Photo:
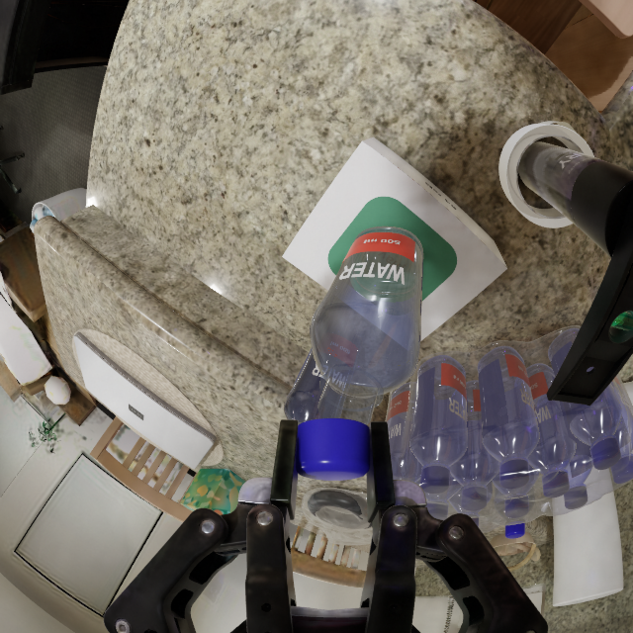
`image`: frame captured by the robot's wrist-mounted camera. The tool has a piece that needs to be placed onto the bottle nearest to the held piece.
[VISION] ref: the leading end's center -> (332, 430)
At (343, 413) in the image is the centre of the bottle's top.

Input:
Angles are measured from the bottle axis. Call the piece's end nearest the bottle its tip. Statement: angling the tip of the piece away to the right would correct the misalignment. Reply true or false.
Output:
true

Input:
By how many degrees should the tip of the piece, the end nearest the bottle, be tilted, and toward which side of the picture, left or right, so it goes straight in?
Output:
16° to the right

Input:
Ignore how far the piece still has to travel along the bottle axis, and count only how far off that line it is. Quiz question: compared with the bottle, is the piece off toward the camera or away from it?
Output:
Toward it

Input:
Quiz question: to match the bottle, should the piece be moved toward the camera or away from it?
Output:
Away from it

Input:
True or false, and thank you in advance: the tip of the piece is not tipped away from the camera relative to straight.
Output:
True

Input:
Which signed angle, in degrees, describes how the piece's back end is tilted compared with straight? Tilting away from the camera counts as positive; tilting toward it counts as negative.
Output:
+13°

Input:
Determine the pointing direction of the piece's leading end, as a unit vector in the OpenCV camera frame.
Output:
[0.04, -0.78, 0.62]

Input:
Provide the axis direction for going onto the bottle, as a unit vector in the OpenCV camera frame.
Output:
[0.30, -0.57, 0.77]

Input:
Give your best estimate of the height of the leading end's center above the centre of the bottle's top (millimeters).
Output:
13 mm

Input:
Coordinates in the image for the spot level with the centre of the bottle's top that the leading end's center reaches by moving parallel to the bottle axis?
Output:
(340, 407)
